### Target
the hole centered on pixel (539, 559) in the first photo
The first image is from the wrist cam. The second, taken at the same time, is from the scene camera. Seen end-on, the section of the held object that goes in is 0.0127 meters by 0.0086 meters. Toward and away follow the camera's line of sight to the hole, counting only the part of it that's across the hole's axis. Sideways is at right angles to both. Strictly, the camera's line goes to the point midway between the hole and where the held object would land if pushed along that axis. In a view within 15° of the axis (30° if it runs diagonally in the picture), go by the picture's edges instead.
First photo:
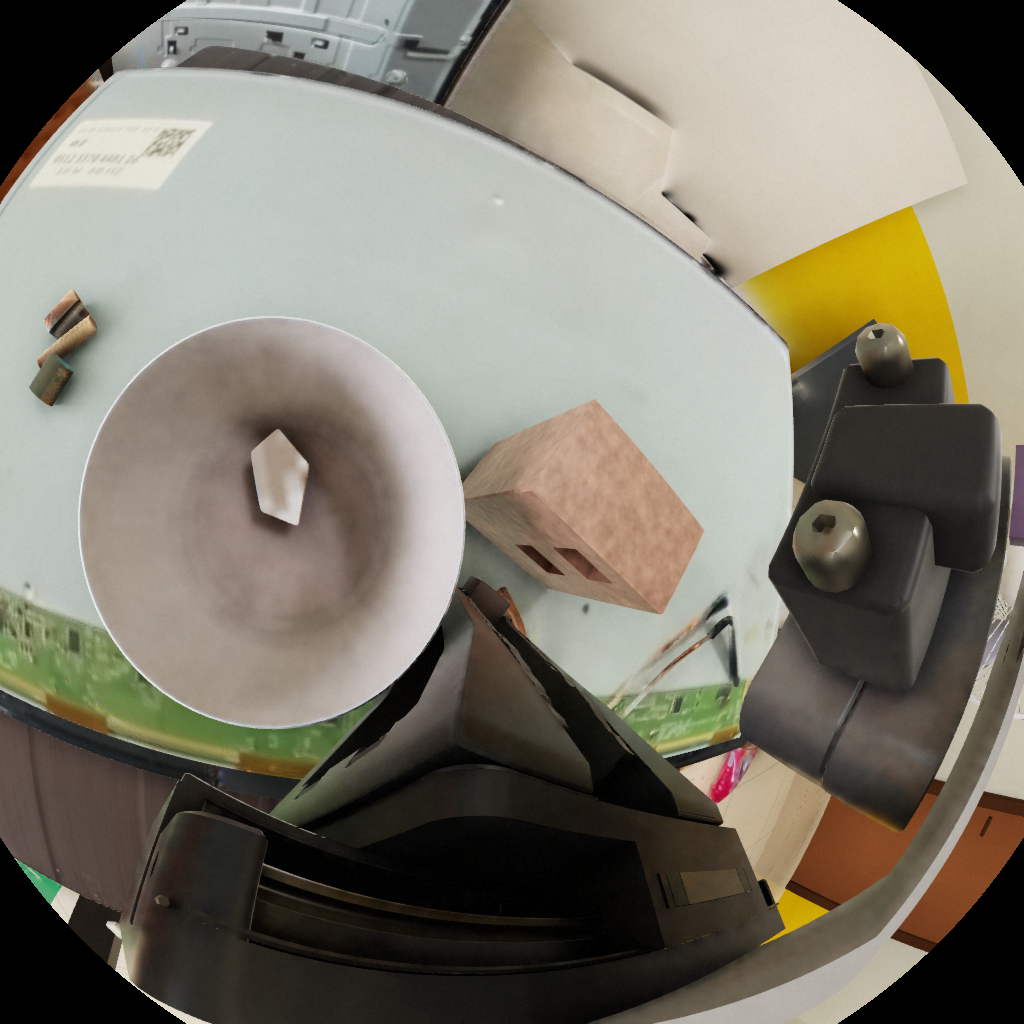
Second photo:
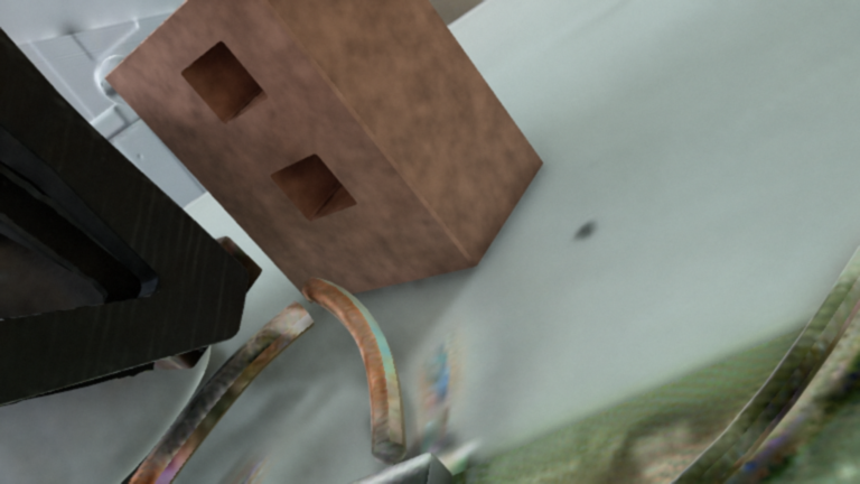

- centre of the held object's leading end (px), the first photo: (491, 588)
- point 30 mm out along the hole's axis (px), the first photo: (483, 640)
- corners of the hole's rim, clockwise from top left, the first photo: (514, 544), (531, 545), (565, 575), (547, 572)
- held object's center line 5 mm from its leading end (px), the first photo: (481, 602)
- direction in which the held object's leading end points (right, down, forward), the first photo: [0.59, -0.77, 0.23]
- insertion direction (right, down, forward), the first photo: [0.56, -0.77, 0.30]
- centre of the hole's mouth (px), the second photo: (312, 189)
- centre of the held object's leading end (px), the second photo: (228, 256)
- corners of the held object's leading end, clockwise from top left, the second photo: (193, 244), (228, 233), (265, 269), (228, 277)
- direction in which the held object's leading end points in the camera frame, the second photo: [0.43, -0.72, 0.55]
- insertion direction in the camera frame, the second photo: [0.47, -0.66, 0.58]
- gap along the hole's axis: 16 mm
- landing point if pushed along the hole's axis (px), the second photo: (284, 195)
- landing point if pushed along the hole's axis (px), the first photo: (522, 544)
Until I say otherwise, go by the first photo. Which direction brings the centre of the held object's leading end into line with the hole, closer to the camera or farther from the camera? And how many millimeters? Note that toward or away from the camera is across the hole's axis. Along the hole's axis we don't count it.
4 mm farther
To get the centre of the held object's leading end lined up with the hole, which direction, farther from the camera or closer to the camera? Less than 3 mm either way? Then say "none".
farther
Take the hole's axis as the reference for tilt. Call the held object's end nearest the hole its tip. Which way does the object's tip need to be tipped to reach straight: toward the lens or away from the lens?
Away from the lens, by 4.0°.
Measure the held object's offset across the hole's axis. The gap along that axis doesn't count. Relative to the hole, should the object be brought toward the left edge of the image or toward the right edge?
It should be brought toward the right edge.
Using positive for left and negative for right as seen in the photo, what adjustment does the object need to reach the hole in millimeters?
-7 mm
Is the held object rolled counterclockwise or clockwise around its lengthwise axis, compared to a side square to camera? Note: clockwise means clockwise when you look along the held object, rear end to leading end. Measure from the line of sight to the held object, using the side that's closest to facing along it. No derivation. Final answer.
clockwise
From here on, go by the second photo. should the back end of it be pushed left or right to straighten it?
left
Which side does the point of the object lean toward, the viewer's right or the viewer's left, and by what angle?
The viewer's left, 4.3°
